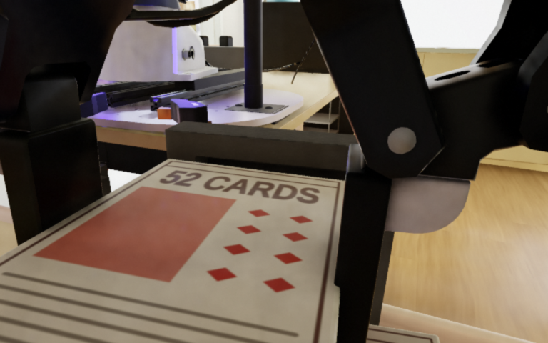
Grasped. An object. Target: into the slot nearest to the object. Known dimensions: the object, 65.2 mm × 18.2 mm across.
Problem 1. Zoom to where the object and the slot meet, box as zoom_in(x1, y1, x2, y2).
zoom_in(30, 13, 360, 343)
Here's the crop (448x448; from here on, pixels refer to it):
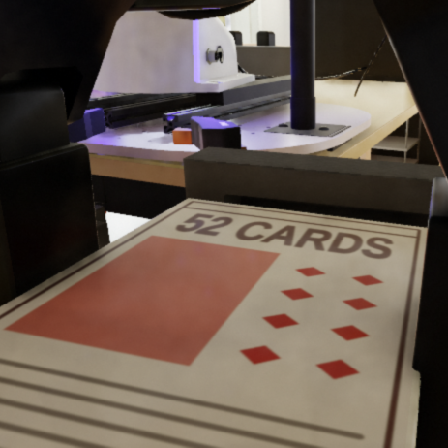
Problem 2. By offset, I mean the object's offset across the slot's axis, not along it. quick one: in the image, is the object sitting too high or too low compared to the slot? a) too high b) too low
a
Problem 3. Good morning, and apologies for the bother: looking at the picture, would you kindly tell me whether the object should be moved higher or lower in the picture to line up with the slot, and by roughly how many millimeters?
Lower, by 5.3 mm
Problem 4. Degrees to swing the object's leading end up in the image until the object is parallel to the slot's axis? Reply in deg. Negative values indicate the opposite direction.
1
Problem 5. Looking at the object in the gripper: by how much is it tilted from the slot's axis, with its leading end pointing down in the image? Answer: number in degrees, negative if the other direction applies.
1
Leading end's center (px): (302, 244)
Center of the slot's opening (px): (325, 233)
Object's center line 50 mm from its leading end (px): (221, 354)
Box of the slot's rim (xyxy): [223, 193, 438, 274]
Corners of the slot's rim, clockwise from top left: (223, 193), (438, 215), (431, 274), (226, 249)
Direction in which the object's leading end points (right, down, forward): [0.22, -0.32, 0.92]
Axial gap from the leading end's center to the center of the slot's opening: 21.1 mm
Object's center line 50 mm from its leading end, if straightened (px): (224, 359)
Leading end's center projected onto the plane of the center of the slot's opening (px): (321, 216)
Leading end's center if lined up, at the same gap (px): (307, 262)
